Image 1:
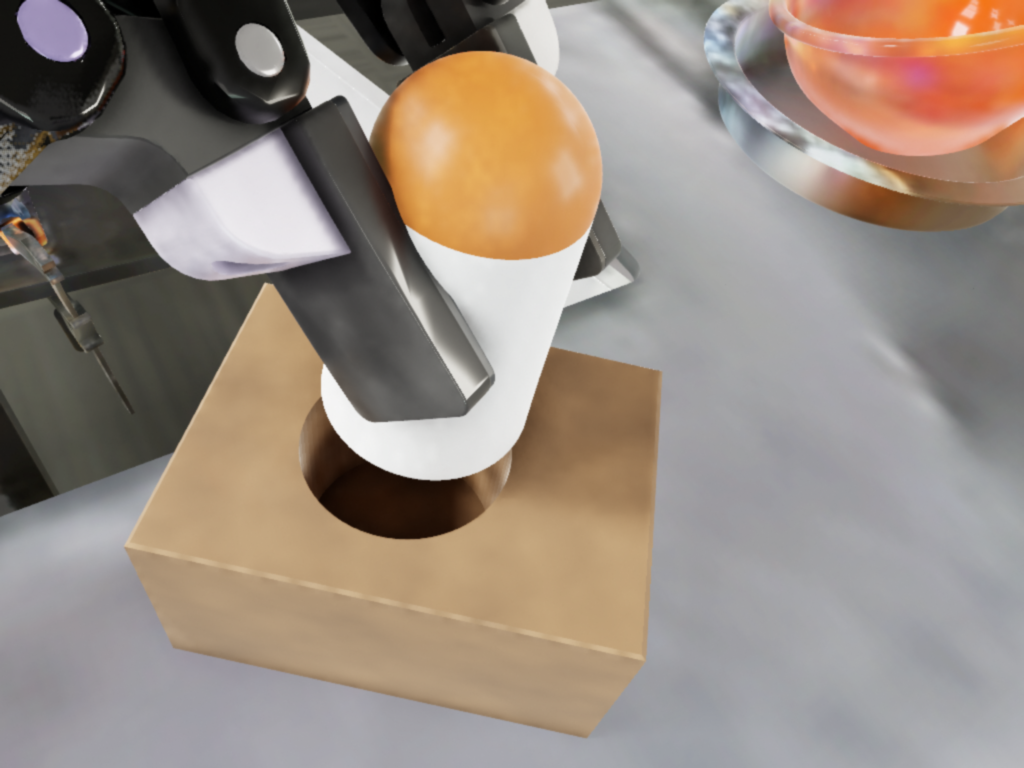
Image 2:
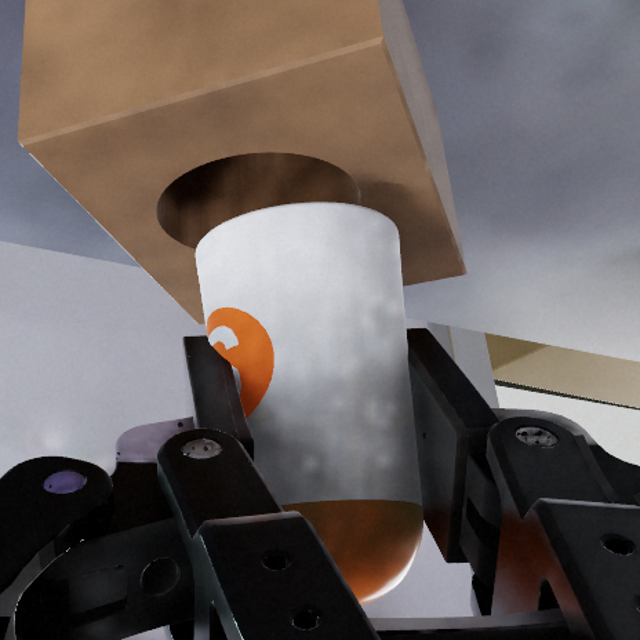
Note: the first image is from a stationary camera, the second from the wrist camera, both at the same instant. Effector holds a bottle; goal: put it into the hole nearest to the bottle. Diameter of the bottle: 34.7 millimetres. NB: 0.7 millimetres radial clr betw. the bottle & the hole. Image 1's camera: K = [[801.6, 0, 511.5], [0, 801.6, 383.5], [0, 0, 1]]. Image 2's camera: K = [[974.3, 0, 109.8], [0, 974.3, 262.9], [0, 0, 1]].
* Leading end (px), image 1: [426, 392]
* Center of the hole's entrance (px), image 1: [407, 444]
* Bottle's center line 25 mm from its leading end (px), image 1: [453, 291]
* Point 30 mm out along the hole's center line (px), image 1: [417, 325]
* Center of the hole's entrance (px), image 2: [257, 209]
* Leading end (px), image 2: [294, 244]
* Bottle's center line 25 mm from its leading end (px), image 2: [310, 383]
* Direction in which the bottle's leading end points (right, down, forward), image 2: [-0.03, -0.92, 0.38]
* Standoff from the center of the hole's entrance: 7.8 mm
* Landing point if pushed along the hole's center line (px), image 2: [291, 205]
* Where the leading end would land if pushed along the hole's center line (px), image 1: [423, 419]

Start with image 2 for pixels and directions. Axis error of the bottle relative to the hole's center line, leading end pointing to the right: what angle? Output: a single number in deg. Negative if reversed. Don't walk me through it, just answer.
-1

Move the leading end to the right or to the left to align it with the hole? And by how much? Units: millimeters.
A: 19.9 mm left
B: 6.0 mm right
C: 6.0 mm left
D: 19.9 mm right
C

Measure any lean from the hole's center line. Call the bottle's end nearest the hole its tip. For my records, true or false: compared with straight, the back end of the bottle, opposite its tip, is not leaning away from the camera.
False

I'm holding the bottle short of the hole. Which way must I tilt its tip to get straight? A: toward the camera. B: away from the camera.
B

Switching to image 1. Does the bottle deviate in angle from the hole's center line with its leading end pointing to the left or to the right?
Left

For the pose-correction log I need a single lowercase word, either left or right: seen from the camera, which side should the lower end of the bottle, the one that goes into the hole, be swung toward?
right

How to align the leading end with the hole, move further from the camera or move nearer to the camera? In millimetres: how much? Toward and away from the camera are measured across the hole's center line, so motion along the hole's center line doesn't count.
5.6 mm nearer
